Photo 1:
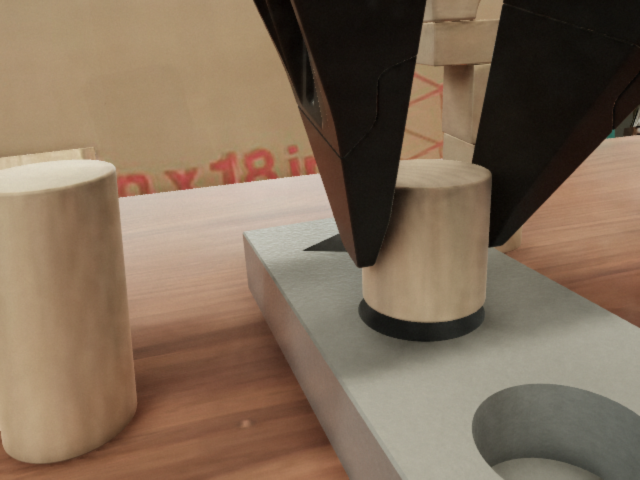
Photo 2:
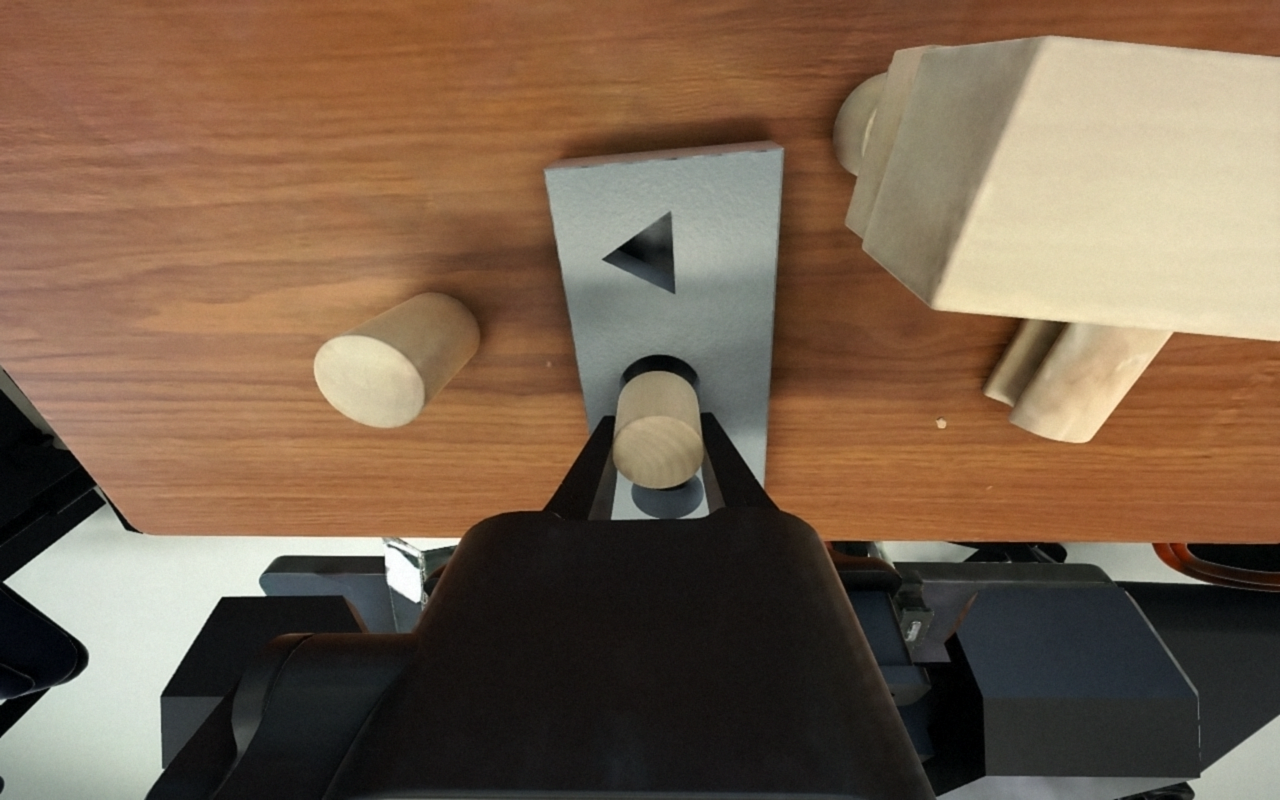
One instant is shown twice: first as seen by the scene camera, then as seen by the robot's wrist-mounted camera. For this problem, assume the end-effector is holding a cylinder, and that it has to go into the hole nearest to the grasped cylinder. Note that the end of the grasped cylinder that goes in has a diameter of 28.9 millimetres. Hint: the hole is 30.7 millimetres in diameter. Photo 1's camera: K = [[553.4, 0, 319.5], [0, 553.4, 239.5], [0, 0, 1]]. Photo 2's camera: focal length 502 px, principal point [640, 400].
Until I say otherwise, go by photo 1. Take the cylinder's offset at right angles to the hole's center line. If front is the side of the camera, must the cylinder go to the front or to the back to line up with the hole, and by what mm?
To the back, 2.5 mm.
